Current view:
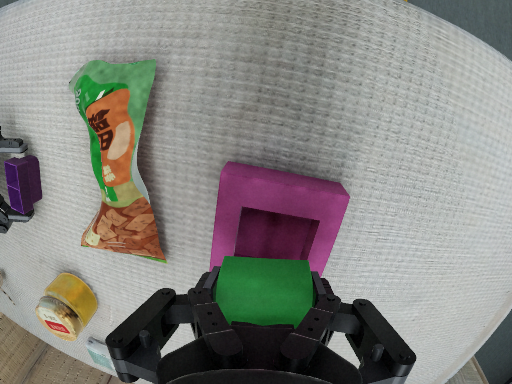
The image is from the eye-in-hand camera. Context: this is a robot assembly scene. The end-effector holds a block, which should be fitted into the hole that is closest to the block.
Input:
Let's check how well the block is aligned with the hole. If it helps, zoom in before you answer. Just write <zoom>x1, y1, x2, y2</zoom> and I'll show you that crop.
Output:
<zoom>180, 110, 390, 320</zoom>
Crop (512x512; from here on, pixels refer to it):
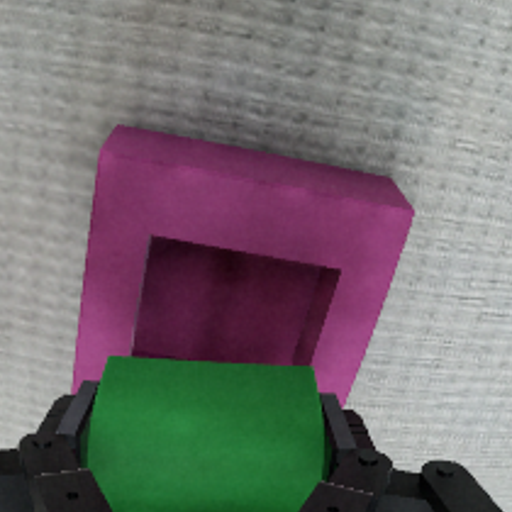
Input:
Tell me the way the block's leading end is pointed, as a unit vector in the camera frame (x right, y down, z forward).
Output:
[0.06, -0.33, 0.94]
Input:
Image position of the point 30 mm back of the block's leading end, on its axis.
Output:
(201, 505)
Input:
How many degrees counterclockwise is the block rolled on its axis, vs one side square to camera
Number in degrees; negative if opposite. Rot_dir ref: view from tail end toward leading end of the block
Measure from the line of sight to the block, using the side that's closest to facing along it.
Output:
0
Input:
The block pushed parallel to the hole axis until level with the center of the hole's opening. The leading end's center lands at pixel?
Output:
(208, 385)
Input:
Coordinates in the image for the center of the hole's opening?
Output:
(226, 334)
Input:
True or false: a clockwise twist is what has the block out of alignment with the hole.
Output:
False
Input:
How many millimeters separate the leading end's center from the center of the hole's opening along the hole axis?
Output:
29.3 mm
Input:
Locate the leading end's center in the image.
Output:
(205, 439)
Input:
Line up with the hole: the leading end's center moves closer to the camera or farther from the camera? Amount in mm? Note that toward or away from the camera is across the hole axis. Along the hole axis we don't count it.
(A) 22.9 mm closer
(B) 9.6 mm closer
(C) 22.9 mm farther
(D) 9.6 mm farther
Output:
A
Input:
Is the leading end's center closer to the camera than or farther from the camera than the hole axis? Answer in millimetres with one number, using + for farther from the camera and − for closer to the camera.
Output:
+22.9
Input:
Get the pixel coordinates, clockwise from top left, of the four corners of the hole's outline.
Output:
(148, 234), (341, 269), (291, 416), (122, 388)
